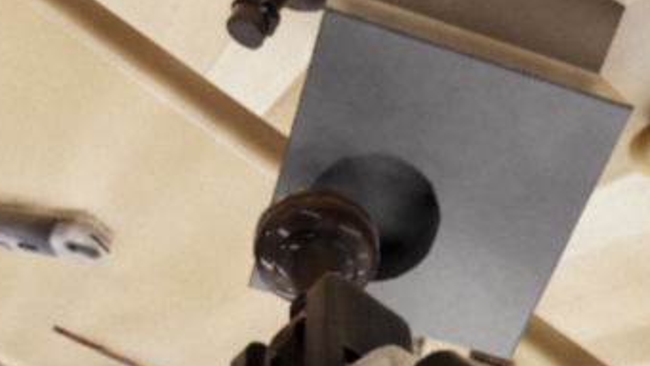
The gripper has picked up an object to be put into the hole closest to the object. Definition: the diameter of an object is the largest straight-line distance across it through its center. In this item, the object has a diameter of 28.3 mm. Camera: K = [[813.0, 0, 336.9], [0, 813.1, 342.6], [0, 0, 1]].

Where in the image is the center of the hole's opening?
[371, 219]
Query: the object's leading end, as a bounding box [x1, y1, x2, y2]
[253, 185, 377, 289]
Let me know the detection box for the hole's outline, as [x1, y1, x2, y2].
[303, 152, 439, 281]
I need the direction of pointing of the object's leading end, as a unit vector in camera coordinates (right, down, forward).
[-0.04, -0.65, 0.76]
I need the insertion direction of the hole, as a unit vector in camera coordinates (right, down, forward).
[0.03, -0.51, 0.86]
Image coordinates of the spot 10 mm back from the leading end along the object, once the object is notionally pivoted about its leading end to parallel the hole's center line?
[313, 258]
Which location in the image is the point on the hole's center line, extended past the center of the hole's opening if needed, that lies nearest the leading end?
[371, 241]
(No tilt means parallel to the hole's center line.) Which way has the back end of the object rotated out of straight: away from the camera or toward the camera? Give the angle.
Away from the camera, 10°
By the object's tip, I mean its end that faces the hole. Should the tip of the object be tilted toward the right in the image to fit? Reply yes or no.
yes
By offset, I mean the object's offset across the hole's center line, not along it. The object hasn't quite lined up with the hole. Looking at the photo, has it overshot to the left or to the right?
It has overshot to the left.
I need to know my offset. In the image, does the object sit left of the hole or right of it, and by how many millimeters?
Left of it, 12.7 mm
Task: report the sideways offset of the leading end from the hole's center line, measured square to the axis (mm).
12.7 mm
